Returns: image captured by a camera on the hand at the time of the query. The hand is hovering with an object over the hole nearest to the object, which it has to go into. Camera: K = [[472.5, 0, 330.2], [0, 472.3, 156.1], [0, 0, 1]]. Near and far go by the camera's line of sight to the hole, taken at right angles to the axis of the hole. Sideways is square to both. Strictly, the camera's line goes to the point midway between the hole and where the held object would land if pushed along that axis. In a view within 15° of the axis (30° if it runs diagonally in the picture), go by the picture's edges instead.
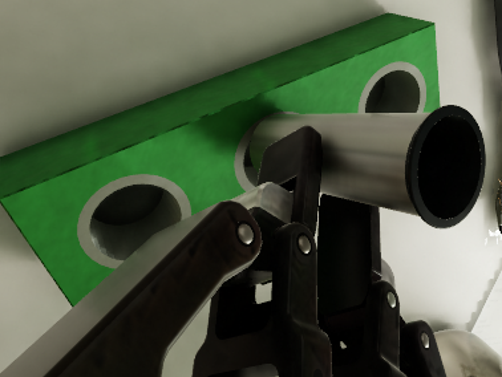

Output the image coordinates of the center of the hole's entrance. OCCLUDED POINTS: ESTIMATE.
[279, 157]
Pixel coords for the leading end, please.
[278, 148]
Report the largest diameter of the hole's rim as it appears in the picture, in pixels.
77
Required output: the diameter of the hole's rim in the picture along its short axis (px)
63
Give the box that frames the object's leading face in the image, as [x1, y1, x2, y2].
[248, 114, 305, 181]
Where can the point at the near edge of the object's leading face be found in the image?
[254, 128]
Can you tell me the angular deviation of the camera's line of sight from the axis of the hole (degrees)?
35
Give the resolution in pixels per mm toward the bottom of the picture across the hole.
2.4
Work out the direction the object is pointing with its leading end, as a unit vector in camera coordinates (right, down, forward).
[-0.64, -0.08, 0.76]
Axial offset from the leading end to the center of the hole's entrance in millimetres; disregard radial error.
5.0 mm
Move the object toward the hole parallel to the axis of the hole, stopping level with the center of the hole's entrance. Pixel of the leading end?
[273, 143]
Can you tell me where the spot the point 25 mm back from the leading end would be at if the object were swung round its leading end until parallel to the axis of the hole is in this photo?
[308, 173]
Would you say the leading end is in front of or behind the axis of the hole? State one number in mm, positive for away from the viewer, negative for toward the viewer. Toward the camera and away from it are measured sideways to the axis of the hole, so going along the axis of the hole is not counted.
-6.8
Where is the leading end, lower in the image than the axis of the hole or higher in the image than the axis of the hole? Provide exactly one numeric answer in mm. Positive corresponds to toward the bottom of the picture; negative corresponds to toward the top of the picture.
-2.4
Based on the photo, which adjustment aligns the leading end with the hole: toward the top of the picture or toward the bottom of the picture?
Down
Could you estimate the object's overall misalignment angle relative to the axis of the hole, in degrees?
18
